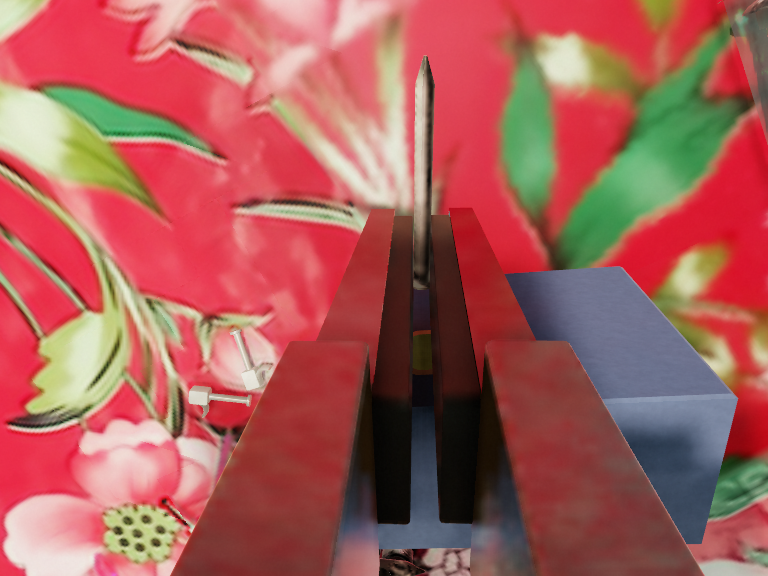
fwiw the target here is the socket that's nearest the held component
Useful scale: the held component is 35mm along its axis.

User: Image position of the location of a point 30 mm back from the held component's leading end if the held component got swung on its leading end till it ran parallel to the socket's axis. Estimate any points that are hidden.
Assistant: (406, 90)

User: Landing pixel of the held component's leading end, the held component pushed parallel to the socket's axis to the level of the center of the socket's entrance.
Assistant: (424, 324)

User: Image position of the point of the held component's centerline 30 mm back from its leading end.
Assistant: (424, 93)

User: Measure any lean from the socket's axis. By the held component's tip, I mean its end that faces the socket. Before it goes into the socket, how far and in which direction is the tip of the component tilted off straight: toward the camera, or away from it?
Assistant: 6° away from the camera

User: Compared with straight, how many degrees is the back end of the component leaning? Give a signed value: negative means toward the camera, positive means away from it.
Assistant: -6°

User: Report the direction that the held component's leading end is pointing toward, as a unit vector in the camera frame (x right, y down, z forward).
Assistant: [0.02, 0.84, 0.54]

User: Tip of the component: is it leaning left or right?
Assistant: Left.

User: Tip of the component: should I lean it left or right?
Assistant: Right.

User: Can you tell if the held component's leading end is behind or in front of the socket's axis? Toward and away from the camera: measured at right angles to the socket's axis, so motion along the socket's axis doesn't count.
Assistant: behind

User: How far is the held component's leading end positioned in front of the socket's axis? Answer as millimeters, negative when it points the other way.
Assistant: -8

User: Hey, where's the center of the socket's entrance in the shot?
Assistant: (427, 350)

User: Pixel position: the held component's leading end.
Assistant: (421, 283)

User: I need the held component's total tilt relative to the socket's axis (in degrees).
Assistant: 8°
